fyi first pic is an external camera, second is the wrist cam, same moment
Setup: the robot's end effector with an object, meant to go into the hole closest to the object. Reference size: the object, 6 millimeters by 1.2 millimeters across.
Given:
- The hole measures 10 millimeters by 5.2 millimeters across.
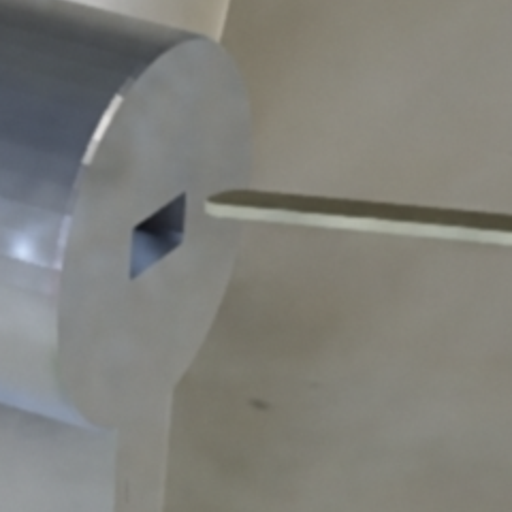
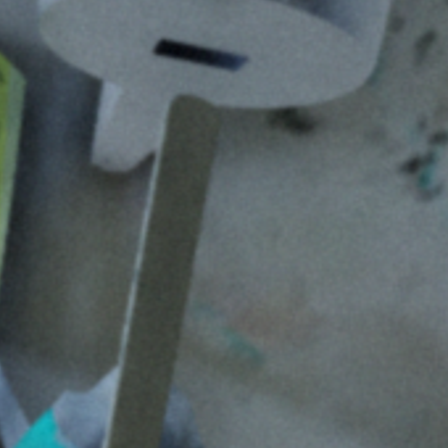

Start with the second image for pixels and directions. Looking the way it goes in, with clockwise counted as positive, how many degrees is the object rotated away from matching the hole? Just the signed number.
+8
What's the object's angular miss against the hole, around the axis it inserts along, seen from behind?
8 degrees clockwise
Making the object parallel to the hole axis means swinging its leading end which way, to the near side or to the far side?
near side
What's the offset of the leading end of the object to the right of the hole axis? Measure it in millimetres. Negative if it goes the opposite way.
+0.3
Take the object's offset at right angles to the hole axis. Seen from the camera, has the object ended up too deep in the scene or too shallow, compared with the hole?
Too shallow
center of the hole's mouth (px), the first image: (158, 235)
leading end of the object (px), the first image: (213, 201)
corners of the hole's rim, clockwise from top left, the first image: (132, 228), (186, 190), (183, 242), (129, 281)
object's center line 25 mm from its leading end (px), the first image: (466, 225)
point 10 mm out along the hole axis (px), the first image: (257, 263)
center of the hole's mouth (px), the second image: (200, 55)
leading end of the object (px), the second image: (195, 98)
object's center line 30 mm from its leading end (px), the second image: (142, 385)
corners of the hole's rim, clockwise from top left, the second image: (161, 38), (251, 57), (237, 71), (151, 53)
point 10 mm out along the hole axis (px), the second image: (181, 155)
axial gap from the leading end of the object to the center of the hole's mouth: 5.6 mm
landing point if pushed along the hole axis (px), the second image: (207, 39)
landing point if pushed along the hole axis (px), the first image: (157, 186)
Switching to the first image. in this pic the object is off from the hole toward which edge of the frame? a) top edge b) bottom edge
a
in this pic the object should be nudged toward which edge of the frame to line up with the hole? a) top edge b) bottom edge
b
